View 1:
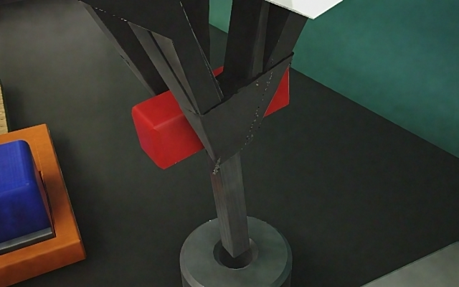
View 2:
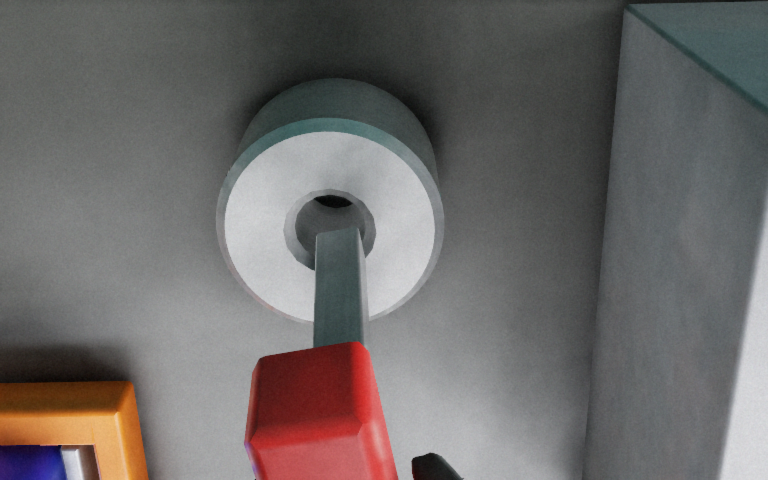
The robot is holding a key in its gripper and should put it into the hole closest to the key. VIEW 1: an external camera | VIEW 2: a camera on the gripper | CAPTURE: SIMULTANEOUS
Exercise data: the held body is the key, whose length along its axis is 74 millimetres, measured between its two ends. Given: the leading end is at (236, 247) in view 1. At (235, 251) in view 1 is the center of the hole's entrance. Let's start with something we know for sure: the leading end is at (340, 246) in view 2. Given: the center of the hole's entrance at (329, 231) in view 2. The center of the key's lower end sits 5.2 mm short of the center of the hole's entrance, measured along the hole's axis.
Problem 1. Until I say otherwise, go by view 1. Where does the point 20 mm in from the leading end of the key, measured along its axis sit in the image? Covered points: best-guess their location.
(231, 212)

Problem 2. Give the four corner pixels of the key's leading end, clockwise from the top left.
(221, 245), (238, 235), (251, 248), (234, 259)

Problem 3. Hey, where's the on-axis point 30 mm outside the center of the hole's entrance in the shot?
(234, 193)

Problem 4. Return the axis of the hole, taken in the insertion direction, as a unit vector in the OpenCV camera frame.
[0.02, 0.81, 0.58]

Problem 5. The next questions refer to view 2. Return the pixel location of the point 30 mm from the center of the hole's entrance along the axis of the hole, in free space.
(320, 308)

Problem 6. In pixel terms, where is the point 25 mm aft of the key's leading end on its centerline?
(342, 326)

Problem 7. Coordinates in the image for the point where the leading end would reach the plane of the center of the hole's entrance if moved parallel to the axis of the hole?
(342, 235)

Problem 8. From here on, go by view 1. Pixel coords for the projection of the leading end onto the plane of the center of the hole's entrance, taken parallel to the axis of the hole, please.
(236, 256)

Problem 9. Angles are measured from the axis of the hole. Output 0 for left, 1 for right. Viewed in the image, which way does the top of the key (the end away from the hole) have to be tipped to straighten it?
1

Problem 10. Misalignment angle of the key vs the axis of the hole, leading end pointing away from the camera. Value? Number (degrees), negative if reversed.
5

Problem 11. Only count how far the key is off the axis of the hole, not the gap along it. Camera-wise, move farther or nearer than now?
Farther
